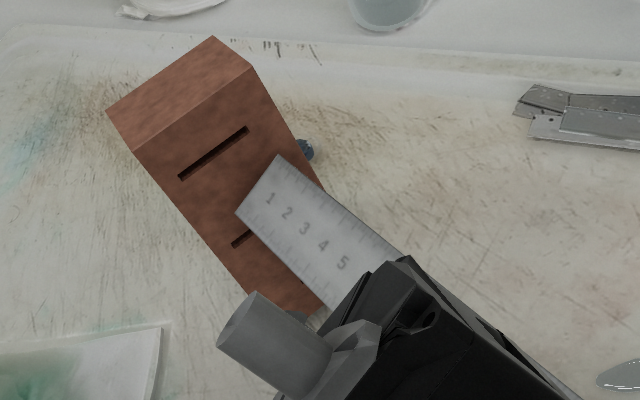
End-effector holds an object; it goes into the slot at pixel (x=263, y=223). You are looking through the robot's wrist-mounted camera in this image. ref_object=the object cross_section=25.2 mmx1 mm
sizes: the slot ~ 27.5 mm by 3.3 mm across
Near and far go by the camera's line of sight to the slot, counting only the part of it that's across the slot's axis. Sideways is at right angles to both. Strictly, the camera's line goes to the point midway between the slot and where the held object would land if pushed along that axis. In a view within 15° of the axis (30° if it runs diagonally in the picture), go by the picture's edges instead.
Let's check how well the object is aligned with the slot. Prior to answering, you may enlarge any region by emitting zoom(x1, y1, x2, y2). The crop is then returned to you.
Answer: zoom(120, 70, 350, 300)
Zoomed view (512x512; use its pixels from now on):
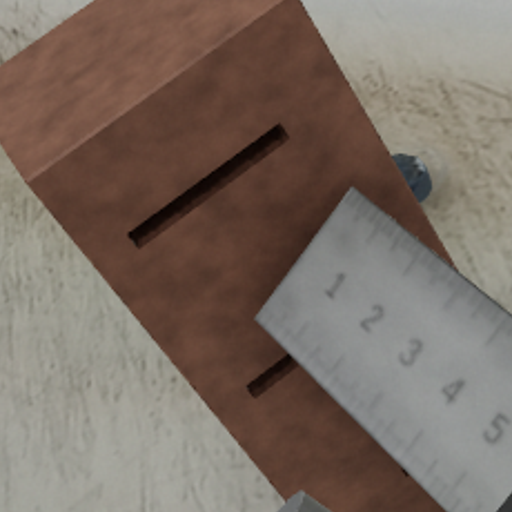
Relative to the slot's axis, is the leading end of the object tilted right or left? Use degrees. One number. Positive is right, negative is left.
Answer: -4
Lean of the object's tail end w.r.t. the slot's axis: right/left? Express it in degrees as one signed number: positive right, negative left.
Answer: 4
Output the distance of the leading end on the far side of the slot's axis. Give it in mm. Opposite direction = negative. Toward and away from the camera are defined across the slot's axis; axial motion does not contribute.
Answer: -17.1
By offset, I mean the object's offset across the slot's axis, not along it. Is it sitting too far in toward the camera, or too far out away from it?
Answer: Too far in toward the camera
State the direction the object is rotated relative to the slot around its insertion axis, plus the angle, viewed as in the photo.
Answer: counterclockwise, 19°
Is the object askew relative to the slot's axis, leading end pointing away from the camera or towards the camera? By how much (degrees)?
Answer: Towards, 7°
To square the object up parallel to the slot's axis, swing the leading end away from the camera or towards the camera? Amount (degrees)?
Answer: Away, 7°
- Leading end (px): [304, 253]
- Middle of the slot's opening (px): [318, 340]
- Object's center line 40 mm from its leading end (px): [455, 389]
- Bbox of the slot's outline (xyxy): [244, 282, 390, 399]
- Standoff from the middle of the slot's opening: 3.2 mm
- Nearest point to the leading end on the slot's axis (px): [326, 350]
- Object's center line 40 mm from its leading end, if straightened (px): [425, 384]
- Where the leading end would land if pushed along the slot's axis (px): [296, 244]
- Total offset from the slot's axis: 18.6 mm
